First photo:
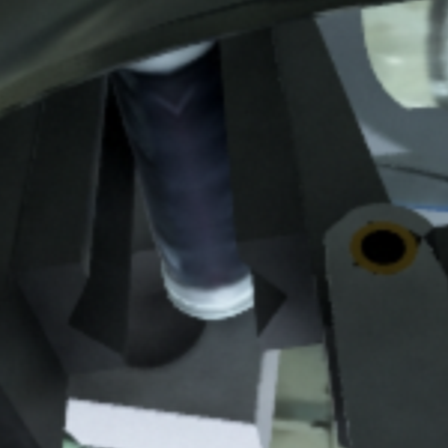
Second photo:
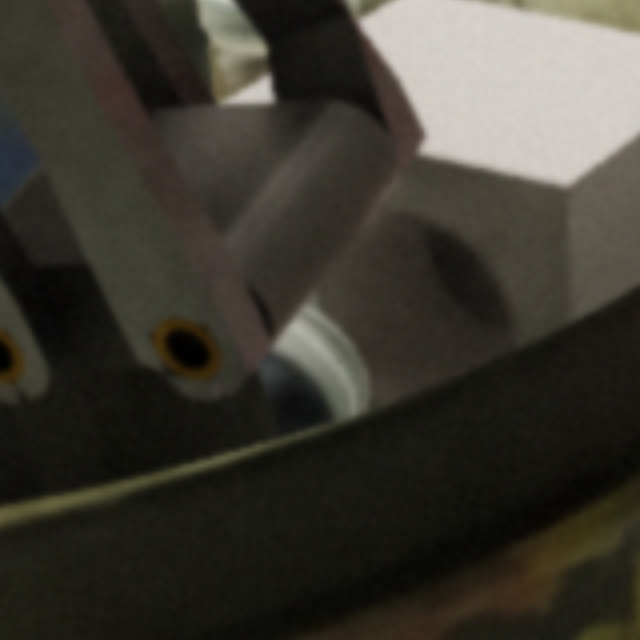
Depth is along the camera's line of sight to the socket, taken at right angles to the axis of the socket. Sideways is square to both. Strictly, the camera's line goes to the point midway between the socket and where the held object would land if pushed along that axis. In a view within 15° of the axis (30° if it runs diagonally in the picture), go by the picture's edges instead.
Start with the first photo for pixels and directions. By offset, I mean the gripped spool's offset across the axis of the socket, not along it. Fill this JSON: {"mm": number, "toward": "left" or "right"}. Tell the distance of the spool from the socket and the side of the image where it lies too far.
{"mm": 14, "toward": "right"}
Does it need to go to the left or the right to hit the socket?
left
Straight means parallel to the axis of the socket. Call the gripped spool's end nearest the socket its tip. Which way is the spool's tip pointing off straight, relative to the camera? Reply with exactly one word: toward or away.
toward
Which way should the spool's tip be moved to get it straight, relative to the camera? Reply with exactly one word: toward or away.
away
